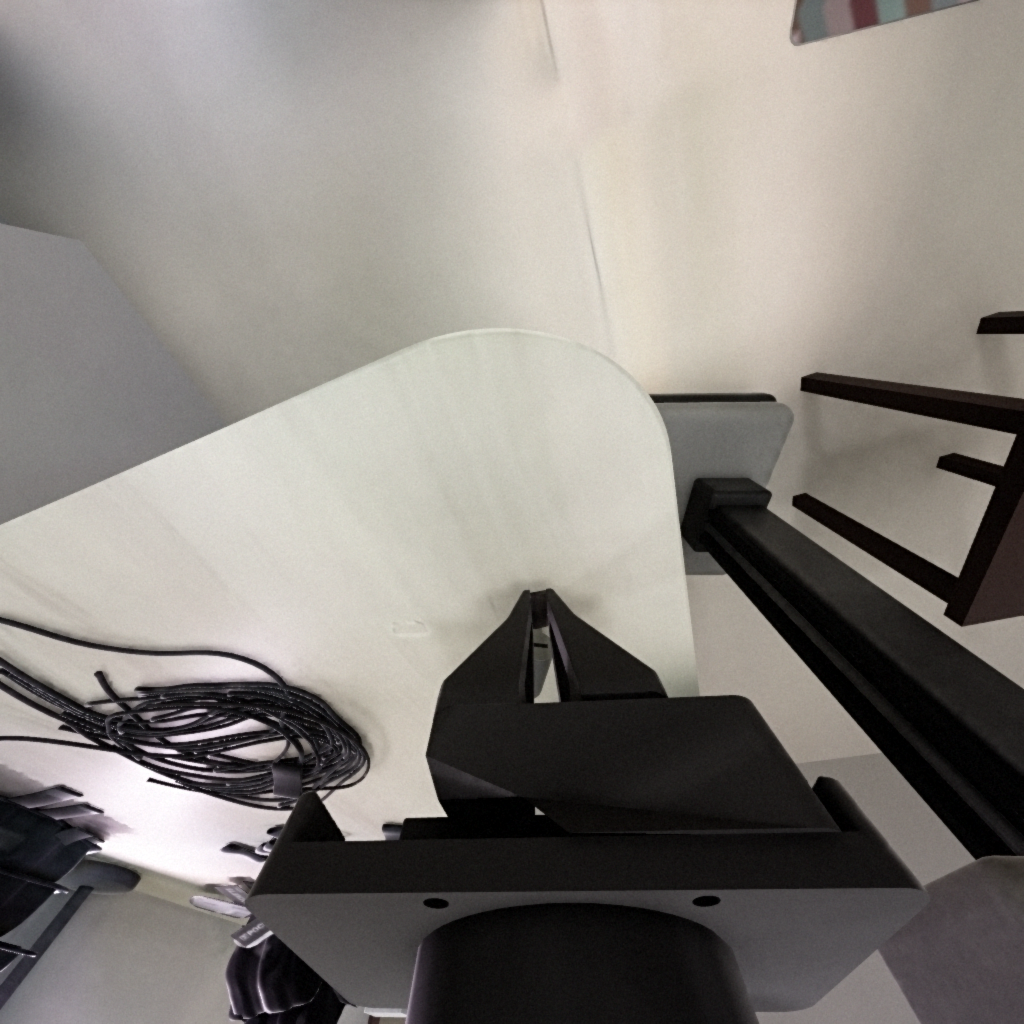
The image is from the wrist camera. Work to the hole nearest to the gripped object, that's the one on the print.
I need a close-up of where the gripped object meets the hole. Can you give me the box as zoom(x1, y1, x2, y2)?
zoom(500, 560, 600, 660)
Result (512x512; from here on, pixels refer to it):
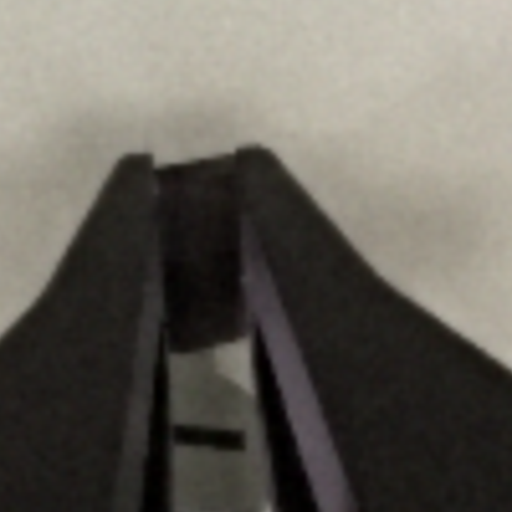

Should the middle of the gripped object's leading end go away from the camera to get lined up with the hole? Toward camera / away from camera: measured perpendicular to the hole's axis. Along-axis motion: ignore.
yes

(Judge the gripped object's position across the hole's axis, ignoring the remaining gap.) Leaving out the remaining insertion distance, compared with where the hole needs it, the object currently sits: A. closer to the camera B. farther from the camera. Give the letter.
A

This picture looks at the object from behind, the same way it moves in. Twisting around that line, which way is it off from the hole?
Counterclockwise.

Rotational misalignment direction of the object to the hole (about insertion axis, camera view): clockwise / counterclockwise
counterclockwise

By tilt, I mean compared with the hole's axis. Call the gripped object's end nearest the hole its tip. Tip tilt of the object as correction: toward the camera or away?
As correction, the tip should be tilted 4° away from the camera.

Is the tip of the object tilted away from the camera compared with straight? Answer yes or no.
no

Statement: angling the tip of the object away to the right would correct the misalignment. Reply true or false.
false

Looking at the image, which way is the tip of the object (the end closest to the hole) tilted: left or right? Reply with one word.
right
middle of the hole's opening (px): [196, 436]
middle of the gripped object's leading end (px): [208, 344]
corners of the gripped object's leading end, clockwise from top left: [163, 347], [249, 331], [253, 341], [166, 357]
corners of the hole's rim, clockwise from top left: [148, 421], [243, 432], [245, 451], [149, 440]
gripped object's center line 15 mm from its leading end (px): [196, 212]
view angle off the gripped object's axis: 49°
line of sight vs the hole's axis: 40°
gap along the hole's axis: 16.0 mm
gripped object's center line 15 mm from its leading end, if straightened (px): [240, 230]
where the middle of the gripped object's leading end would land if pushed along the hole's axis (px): [177, 454]
